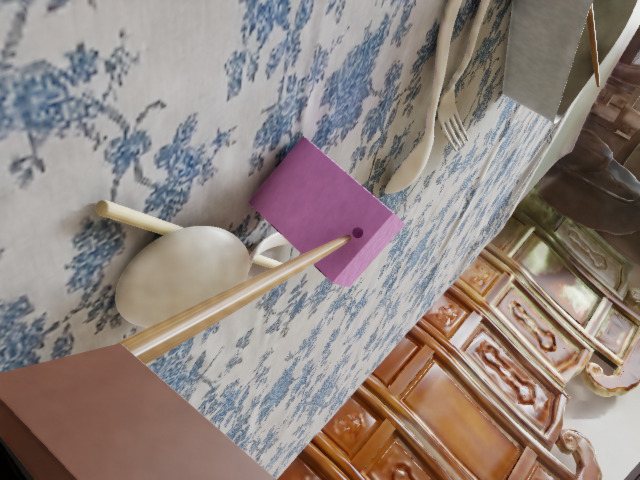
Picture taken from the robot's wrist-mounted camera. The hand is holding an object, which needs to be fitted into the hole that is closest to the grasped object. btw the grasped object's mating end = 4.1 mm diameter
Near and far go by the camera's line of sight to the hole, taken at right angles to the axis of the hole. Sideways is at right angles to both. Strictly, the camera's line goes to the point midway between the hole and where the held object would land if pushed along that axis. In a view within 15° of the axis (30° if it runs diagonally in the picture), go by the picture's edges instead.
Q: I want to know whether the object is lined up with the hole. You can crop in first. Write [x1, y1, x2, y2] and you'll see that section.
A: [290, 180, 390, 280]
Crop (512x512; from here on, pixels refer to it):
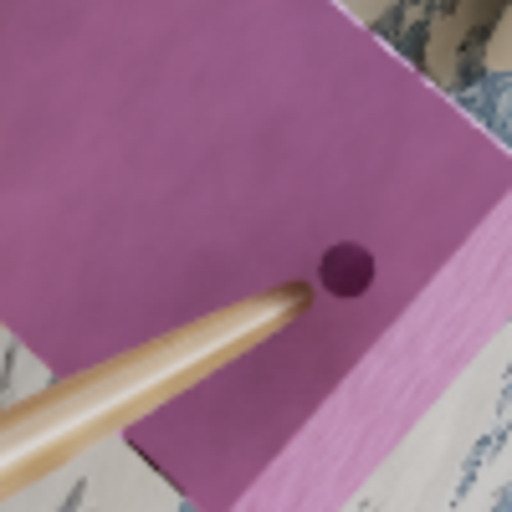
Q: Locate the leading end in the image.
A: (301, 293)
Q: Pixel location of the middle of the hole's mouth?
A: (347, 270)
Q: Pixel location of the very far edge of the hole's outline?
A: (323, 256)
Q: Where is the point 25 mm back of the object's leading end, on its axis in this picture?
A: (216, 339)
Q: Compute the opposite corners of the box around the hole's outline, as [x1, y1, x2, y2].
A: [319, 241, 375, 298]
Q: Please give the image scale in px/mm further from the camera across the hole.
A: 10.7
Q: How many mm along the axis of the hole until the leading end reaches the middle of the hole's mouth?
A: 1.5 mm
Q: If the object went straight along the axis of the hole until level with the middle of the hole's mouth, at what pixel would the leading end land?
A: (305, 296)
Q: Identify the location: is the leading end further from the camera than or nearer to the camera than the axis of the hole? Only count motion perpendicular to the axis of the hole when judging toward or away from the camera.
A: further
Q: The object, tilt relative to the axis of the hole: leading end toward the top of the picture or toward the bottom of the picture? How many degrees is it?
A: 15 deg up
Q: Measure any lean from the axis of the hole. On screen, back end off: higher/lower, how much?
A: Lower, 15°
